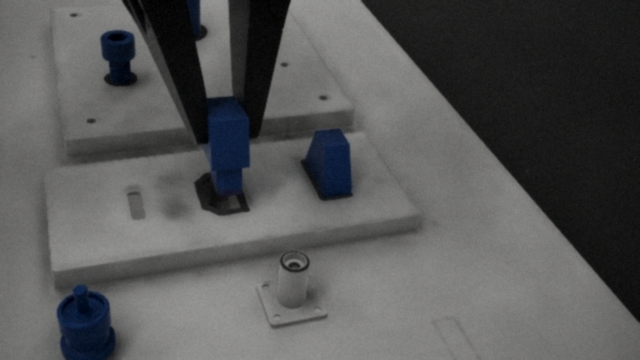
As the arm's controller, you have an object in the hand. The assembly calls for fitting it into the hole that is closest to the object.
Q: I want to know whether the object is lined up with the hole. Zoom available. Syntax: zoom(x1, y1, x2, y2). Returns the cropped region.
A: zoom(150, 100, 310, 260)
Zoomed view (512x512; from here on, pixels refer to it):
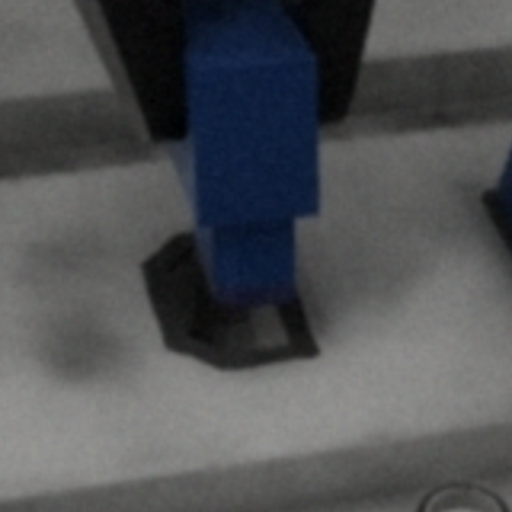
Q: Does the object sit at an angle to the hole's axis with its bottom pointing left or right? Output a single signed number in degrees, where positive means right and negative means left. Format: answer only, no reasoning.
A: 2
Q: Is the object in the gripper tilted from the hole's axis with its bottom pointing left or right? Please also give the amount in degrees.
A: 2° right
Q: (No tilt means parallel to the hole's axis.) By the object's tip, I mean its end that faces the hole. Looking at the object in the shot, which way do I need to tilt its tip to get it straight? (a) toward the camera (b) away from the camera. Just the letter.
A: b
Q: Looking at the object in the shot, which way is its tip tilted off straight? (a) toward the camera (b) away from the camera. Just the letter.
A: a
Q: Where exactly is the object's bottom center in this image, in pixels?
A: (242, 270)
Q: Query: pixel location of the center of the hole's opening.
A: (224, 296)
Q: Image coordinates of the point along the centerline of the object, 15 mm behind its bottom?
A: (238, 135)
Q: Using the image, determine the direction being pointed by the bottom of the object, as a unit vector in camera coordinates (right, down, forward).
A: [-0.03, 0.90, 0.44]
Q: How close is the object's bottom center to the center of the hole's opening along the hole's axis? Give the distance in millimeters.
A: 3.5 mm
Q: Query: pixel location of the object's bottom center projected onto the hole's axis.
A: (224, 269)
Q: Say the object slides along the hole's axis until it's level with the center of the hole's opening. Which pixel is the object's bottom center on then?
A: (242, 297)
